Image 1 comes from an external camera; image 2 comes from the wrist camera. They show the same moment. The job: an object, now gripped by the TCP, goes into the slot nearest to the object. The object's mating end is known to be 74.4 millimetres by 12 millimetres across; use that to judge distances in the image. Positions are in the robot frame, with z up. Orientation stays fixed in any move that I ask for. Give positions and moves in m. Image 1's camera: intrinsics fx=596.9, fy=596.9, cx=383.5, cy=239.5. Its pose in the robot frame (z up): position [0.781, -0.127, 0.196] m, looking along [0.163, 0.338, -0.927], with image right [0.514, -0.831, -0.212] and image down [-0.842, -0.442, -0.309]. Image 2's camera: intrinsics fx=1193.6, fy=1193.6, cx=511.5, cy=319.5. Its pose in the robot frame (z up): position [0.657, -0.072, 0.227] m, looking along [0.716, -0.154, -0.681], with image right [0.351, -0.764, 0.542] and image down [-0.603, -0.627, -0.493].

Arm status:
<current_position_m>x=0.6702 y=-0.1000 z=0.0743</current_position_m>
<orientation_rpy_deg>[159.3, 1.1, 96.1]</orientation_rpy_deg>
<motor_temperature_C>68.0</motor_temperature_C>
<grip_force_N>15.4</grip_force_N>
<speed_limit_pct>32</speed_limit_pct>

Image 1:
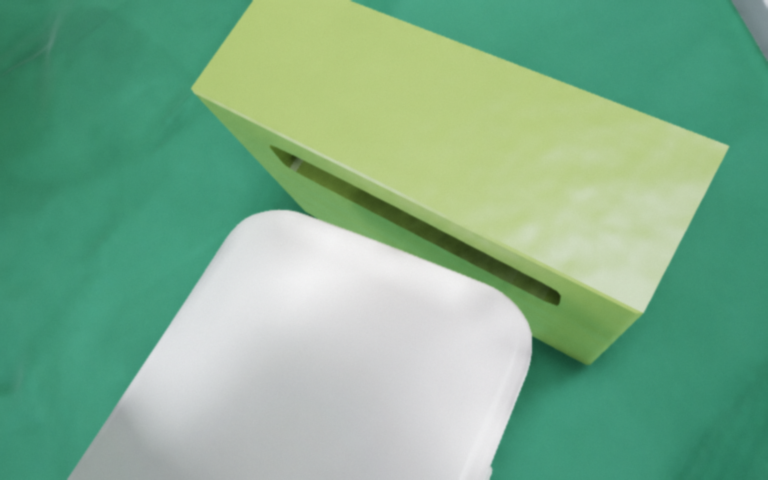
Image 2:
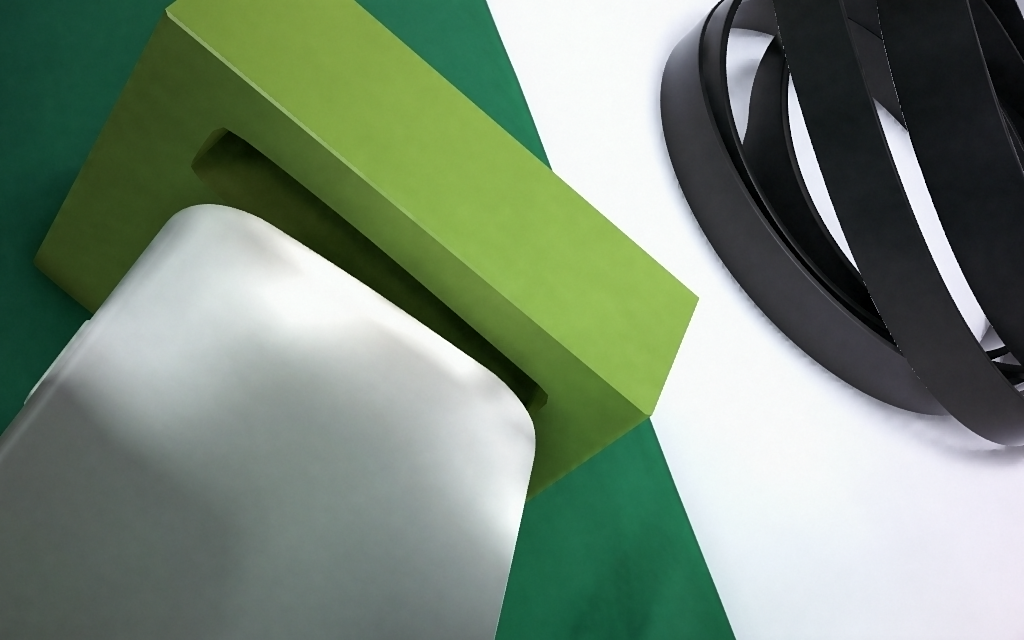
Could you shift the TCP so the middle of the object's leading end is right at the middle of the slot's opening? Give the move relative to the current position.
x=0.0088 y=0.0022 z=-0.0027
